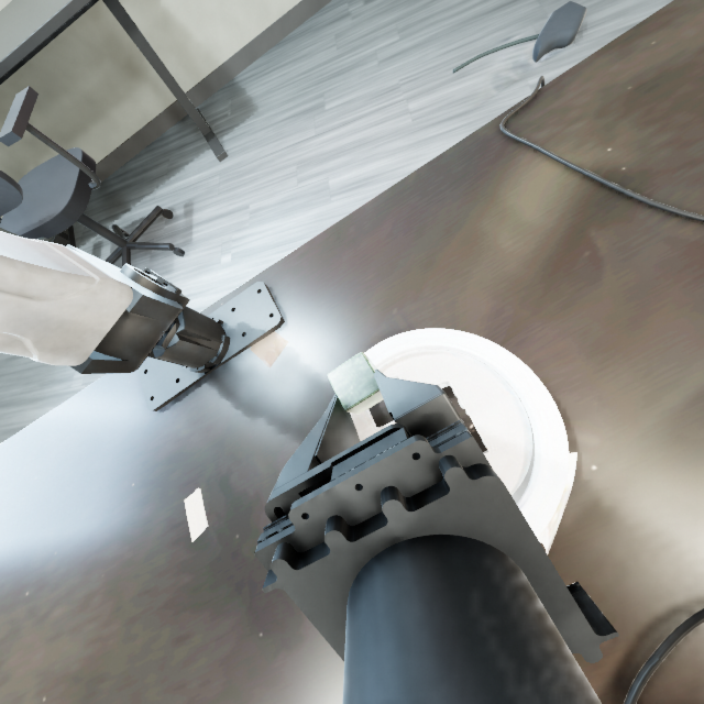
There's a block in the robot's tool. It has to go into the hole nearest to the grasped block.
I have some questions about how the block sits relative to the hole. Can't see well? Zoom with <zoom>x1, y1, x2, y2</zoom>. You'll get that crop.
<zoom>310, 310, 460, 460</zoom>
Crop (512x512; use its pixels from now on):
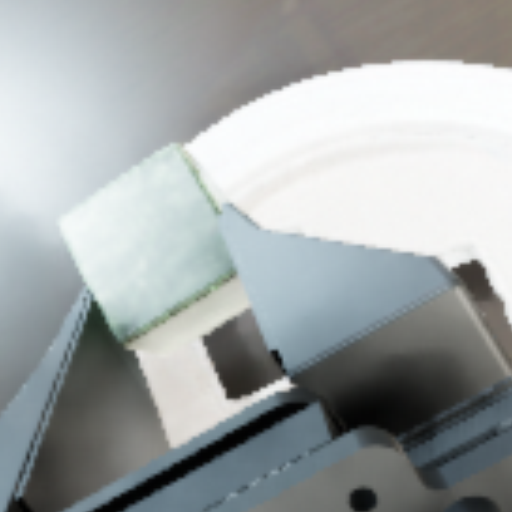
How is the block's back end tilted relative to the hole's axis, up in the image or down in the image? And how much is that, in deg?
up, 1.5°
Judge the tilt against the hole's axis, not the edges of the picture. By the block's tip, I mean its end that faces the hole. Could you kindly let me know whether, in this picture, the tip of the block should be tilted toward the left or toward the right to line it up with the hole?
The tip should be tilted toward the left.
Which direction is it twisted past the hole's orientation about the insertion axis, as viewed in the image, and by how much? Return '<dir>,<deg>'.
counterclockwise,6.3
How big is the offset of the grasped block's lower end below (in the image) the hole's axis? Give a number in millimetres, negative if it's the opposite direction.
-6.4
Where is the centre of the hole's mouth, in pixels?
[264, 312]
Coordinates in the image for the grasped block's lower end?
[190, 266]
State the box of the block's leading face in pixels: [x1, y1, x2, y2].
[105, 176, 283, 360]
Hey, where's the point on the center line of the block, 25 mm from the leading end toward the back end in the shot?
[155, 244]
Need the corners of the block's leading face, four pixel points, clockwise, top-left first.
[105, 247], [213, 176], [283, 286], [166, 360]
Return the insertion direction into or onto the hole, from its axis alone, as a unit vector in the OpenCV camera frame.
[0.26, 0.27, 0.93]
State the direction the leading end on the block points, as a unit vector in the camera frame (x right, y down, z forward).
[0.32, 0.29, 0.90]
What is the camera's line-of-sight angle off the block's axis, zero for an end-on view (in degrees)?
18.5°
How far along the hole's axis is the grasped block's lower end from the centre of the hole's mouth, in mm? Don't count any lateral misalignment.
Hard to tell from nearly end-on: about 25 to 49 mm. A side view would settle it.
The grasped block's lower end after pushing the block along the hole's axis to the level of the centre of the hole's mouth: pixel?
[223, 288]
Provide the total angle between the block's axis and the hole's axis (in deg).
3.9°
